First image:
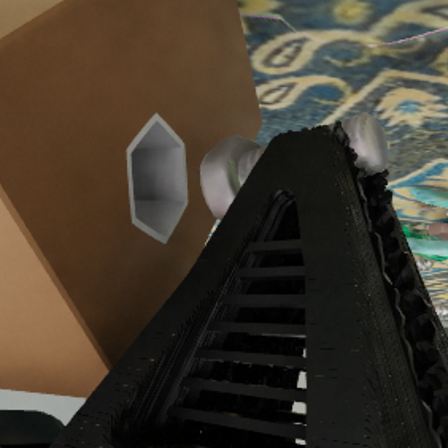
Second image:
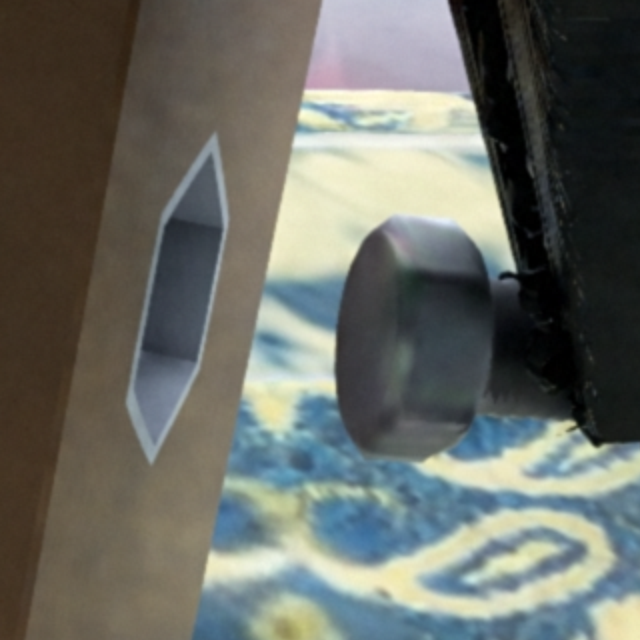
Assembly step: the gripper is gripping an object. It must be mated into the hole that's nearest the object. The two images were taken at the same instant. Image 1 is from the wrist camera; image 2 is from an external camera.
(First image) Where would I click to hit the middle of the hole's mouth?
(160, 179)

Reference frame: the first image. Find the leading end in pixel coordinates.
(228, 186)

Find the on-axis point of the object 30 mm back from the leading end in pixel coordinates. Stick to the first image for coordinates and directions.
(339, 152)

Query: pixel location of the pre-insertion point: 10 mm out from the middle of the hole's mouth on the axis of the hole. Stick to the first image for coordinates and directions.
(199, 179)

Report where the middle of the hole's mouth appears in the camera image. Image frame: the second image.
(182, 301)

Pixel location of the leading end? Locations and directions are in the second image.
(363, 337)

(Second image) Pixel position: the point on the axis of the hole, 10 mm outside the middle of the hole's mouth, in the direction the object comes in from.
(289, 324)

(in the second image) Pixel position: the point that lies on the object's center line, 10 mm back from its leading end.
(472, 345)

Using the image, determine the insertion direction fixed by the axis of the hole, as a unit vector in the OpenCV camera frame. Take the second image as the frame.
[-0.95, -0.22, 0.21]

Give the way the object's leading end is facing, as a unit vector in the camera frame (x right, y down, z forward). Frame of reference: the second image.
[-0.99, -0.07, -0.15]

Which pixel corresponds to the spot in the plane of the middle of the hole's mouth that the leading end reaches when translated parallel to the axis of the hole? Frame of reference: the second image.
(179, 297)

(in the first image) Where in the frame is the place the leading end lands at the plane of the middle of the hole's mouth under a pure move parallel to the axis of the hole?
(162, 186)

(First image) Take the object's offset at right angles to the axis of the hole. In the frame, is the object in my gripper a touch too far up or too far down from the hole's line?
down

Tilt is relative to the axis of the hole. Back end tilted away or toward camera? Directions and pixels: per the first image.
toward

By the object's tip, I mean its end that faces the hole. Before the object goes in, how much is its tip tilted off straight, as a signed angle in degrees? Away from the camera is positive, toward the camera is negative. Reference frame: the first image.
+18°

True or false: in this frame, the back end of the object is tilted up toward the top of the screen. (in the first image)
True

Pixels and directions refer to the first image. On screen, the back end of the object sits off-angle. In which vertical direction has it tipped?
Up

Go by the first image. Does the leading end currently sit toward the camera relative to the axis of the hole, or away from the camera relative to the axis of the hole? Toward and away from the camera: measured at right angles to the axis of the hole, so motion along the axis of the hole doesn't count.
Away
